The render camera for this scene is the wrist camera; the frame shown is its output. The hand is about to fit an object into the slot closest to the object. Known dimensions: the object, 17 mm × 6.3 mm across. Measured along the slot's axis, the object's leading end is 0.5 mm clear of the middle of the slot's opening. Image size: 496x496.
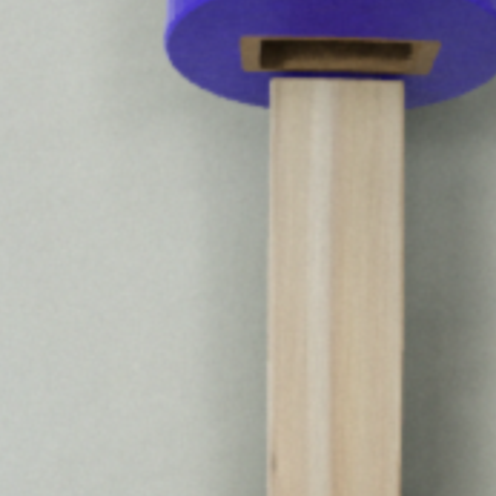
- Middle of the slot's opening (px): (338, 55)
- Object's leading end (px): (337, 83)
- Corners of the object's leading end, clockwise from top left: (270, 76), (404, 78), (400, 91), (273, 90)
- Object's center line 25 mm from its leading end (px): (335, 270)
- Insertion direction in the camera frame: [0.00, -1.00, -0.02]
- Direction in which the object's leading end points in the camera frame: [0.01, -0.99, -0.12]
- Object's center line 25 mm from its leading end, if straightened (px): (337, 268)
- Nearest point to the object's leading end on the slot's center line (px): (338, 59)
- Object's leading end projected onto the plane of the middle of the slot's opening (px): (337, 80)
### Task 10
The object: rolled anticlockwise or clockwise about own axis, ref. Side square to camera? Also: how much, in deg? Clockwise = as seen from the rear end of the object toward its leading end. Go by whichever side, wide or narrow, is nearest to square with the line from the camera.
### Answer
0 degrees
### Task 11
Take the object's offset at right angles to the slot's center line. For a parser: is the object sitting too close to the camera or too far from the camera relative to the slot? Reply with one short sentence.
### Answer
It is too far from the camera.
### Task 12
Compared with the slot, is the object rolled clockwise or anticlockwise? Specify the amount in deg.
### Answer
3 degrees anticlockwise
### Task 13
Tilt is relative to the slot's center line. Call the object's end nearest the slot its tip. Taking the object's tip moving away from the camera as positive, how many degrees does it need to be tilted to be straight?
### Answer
6°
